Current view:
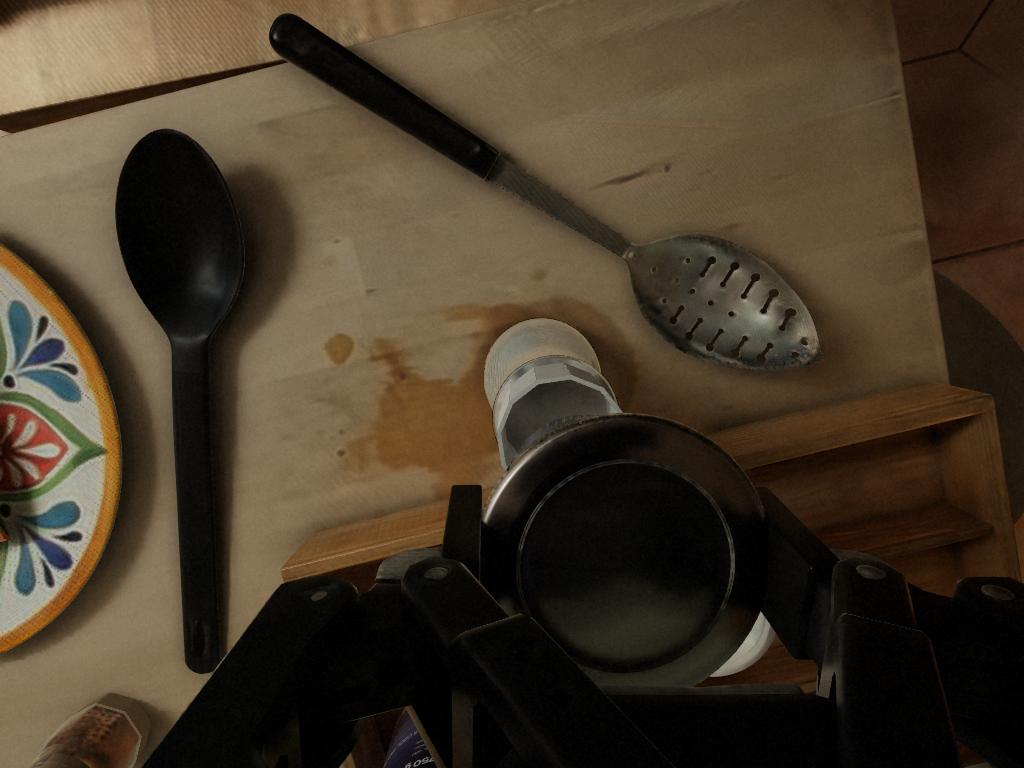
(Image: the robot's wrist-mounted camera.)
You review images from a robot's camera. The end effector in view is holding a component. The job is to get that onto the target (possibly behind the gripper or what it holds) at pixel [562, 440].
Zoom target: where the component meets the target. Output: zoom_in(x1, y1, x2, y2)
zoom_in(420, 388, 800, 768)
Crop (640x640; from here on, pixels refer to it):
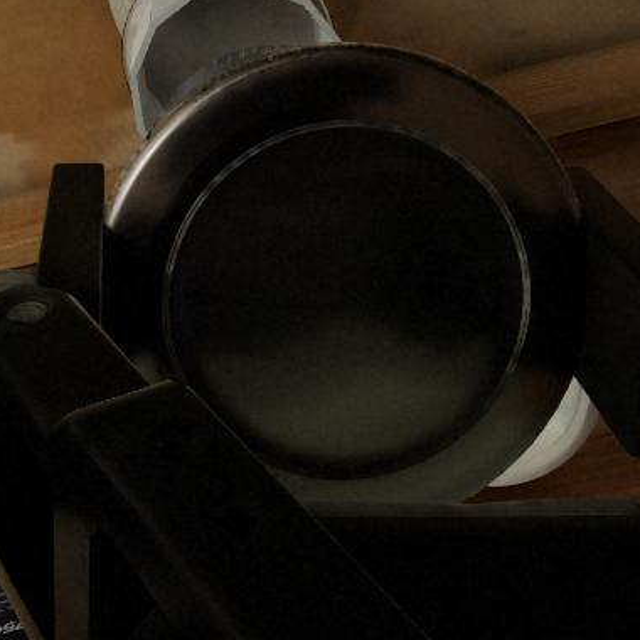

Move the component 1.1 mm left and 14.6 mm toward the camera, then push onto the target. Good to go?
Not yet. Tilt the component's rear end 3° left, pivoting on its leading end. Then make that move, and guide it straight on.
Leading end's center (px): (274,175)
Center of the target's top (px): (240,88)
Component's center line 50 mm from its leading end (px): (328,270)
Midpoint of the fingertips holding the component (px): (308,210)
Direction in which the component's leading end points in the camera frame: [-0.04, -0.10, 0.99]

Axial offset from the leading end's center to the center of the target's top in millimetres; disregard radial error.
Hard to tell from nearly end-on: probably 2 to 24 mm. A look from the side would help.
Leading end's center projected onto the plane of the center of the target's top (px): (268,158)
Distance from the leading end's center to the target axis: 14.6 mm
